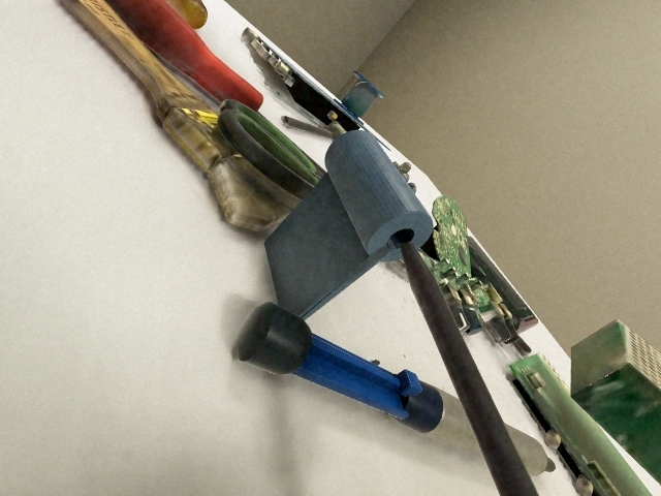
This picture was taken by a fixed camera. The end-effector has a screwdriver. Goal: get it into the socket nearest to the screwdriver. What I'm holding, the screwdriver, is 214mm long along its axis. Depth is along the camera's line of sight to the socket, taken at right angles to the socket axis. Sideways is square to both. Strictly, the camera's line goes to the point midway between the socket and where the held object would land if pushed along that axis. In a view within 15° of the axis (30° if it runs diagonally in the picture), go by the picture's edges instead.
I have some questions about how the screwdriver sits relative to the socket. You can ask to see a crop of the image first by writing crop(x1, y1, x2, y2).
crop(340, 180, 480, 320)
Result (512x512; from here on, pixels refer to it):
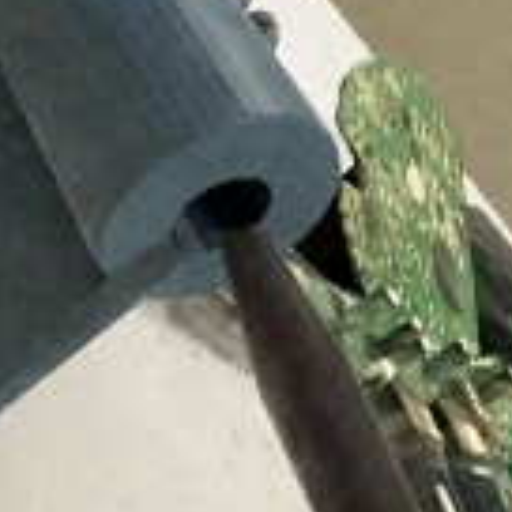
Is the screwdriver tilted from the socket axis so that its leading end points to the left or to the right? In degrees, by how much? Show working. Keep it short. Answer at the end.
Leading end at (240, 235)
10 mm back along its center line: (287, 347)
If it were straight, that would be at (304, 342)
The difference has a component of 17.3 px to the left
At about 14.81 px/mm, that's 17.3 / 14.81 = 1.2 mm
Its back end leans asin(1.2 / 10) = 7° that way, so its leading end points to the right
Final answer: right, 7 degrees
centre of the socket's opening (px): (221, 216)
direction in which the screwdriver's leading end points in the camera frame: [-0.18, -0.78, 0.60]
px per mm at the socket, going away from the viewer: 7.3
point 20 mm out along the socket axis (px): (352, 439)
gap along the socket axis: 2.3 mm
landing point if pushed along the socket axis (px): (227, 213)
